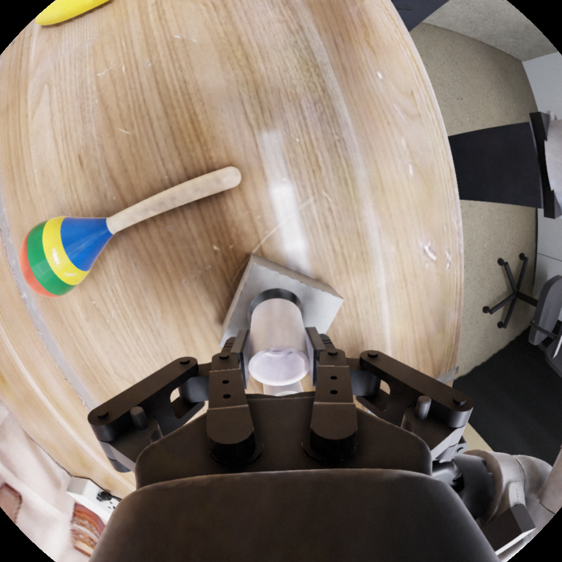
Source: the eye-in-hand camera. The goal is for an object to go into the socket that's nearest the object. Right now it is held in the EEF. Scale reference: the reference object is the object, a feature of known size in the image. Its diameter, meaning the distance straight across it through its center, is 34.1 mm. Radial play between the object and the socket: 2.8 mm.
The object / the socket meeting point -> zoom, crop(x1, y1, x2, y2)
crop(220, 270, 350, 400)
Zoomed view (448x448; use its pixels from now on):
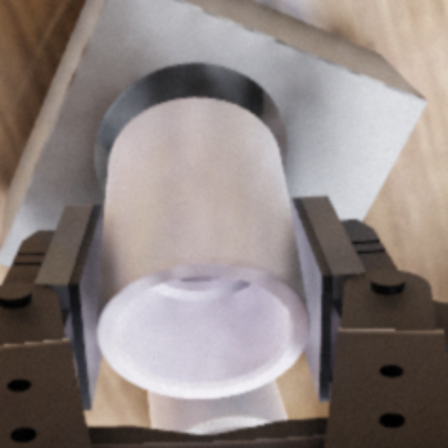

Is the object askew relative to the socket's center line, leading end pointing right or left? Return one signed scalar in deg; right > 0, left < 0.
8

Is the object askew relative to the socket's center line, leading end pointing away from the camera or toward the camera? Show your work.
If it were straight, the object would be seen about 27° from end-on
It's seen about 39° from end-on
Its rear end leans 39 - 27 = 12° away from the camera, so its leading end points toward the camera
=> toward

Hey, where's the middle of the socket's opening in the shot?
x=192, y=155

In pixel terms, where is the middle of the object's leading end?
x=194, y=167

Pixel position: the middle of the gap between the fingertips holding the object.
x=199, y=262

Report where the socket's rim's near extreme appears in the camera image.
x=167, y=66

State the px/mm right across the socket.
4.9

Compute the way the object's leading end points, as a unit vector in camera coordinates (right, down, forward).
[-0.05, -0.50, 0.87]

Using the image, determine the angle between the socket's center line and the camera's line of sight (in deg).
26

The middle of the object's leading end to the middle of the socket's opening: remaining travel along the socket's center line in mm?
5.5 mm

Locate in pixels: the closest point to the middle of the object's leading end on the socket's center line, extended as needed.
x=195, y=167

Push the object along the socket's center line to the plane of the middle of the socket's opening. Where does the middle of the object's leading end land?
x=191, y=155
